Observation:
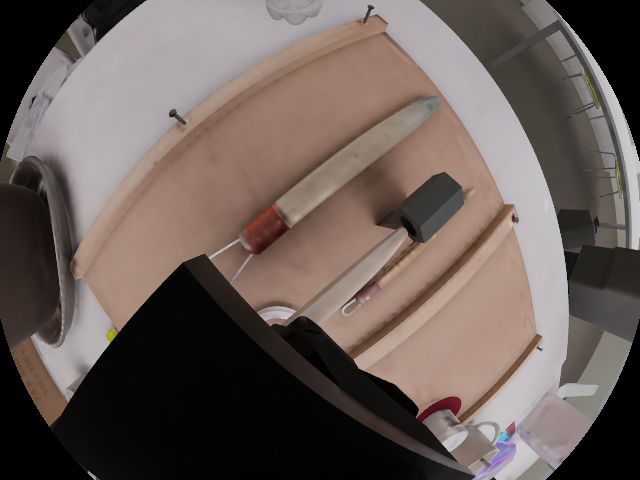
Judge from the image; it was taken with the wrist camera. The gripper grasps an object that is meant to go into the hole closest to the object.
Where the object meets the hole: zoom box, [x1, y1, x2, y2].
[350, 190, 450, 290]
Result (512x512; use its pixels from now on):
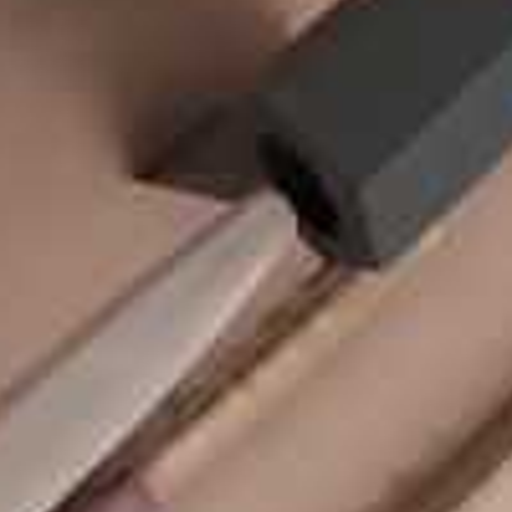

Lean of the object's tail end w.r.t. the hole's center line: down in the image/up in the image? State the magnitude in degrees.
down, 3.0 degrees

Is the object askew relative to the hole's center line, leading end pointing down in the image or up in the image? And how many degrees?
up, 3.0 degrees

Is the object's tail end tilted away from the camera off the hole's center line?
no

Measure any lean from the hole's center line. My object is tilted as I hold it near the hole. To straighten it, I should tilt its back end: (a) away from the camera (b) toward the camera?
a

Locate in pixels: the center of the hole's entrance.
(298, 186)

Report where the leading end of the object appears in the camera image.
(282, 205)

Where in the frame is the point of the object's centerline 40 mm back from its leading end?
(44, 433)

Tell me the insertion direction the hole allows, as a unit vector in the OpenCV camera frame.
[0.78, -0.63, 0.02]

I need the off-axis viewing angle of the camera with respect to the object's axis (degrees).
63.0 degrees

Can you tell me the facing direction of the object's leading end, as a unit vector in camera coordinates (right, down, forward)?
[0.75, -0.64, 0.16]

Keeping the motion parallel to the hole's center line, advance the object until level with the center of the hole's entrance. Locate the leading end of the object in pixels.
(299, 190)

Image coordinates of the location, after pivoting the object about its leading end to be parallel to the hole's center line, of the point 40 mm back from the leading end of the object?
(27, 422)
